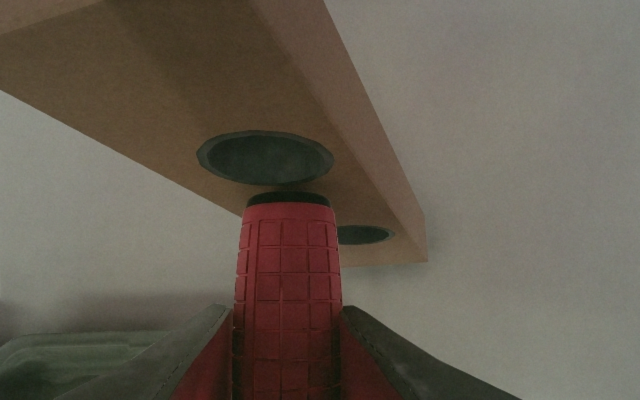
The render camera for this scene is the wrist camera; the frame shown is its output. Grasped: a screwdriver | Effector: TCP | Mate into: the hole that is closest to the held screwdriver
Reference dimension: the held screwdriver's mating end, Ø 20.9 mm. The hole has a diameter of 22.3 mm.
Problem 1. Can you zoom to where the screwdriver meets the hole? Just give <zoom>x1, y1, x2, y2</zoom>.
<zoom>120, 40, 450, 370</zoom>
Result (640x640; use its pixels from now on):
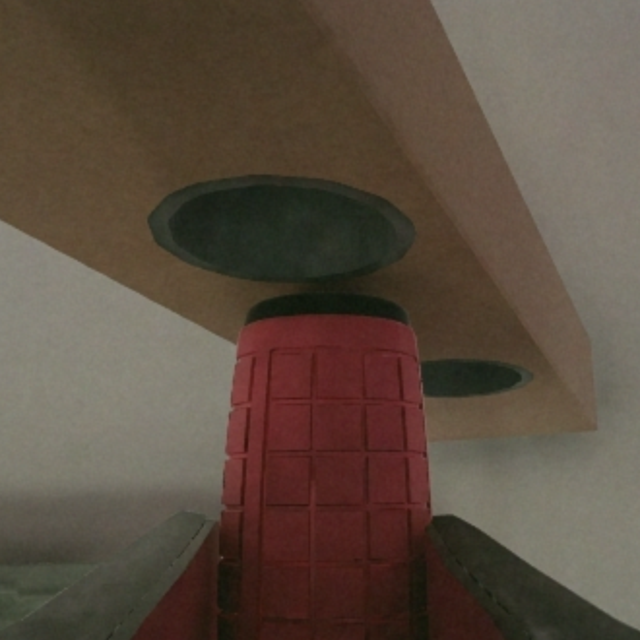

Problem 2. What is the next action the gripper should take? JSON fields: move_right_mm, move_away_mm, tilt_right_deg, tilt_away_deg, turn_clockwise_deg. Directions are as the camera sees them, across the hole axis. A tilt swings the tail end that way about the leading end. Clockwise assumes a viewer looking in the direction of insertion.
{"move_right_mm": -4.7, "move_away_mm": -10.1, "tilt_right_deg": -1, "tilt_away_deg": -7, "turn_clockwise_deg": 0}
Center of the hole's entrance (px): (284, 237)
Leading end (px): (327, 299)
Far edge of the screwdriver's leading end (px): (325, 315)
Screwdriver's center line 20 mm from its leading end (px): (327, 485)
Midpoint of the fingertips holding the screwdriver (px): (327, 482)
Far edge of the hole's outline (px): (285, 277)
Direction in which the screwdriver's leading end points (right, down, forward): [-0.01, -0.98, 0.20]
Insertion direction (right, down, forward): [0.00, -0.95, 0.32]
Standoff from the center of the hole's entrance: 3 mm
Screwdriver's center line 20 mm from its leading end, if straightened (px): (324, 484)
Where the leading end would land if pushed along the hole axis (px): (328, 275)
